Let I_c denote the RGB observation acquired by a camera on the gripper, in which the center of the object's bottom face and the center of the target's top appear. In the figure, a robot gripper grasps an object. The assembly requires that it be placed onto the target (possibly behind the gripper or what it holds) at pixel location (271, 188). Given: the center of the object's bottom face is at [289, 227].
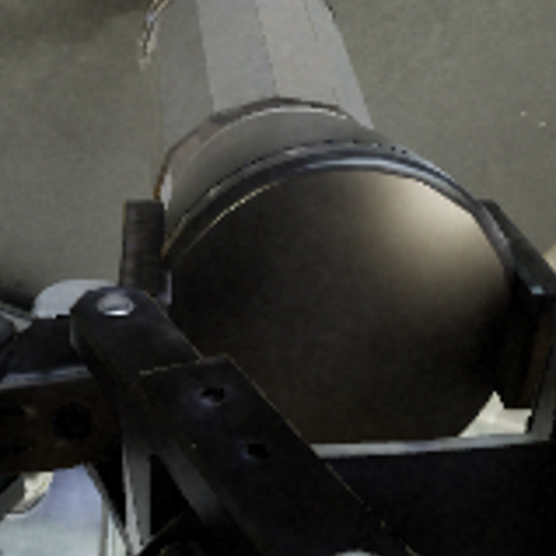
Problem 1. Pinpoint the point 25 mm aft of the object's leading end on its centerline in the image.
[308, 275]
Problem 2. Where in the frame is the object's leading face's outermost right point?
[409, 197]
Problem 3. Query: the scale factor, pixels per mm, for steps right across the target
4.8
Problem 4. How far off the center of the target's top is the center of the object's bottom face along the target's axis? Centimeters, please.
1.2 cm
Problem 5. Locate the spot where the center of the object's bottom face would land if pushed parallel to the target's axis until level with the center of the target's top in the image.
[280, 185]
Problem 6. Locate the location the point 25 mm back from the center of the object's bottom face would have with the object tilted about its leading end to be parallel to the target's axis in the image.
[310, 325]
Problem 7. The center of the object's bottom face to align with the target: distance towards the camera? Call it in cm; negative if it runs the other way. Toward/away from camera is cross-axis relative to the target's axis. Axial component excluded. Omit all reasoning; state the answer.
0.0
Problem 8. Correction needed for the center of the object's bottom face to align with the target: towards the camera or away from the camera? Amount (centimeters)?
0.0 cm
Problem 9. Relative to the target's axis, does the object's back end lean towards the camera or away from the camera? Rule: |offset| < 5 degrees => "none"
Towards
